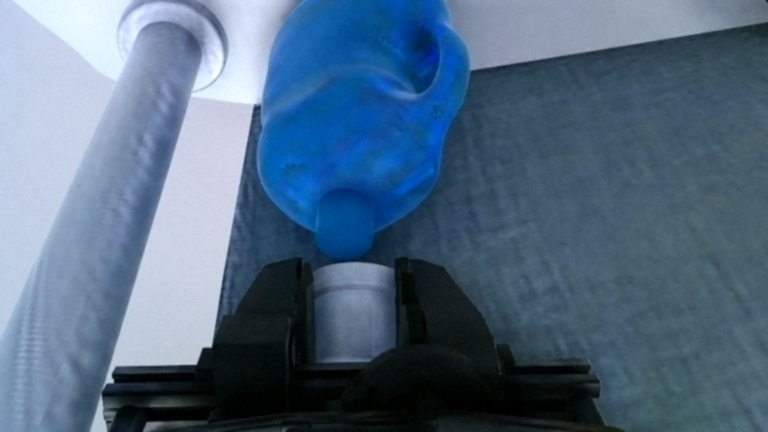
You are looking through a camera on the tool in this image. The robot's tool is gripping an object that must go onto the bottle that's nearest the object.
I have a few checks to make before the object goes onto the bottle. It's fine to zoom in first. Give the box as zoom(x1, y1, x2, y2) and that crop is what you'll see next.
zoom(230, 140, 490, 400)
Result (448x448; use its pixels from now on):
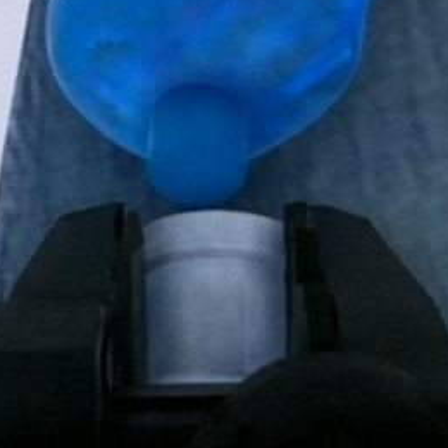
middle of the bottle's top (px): (196, 171)
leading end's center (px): (216, 240)
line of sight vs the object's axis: 69°
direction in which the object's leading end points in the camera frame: [-0.01, -0.90, 0.44]
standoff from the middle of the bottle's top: 7.7 mm
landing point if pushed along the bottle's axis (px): (217, 204)
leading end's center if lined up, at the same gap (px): (195, 207)
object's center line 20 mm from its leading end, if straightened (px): (215, 345)
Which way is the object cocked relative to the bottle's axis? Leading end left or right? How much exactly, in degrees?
left, 1°
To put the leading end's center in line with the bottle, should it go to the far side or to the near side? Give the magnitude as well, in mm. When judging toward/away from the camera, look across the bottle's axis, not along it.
near side, 7.3 mm
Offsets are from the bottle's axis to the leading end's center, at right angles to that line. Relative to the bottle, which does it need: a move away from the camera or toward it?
toward
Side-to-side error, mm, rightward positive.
3.3 mm
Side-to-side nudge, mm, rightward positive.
-3.3 mm
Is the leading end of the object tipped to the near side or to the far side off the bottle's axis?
near side
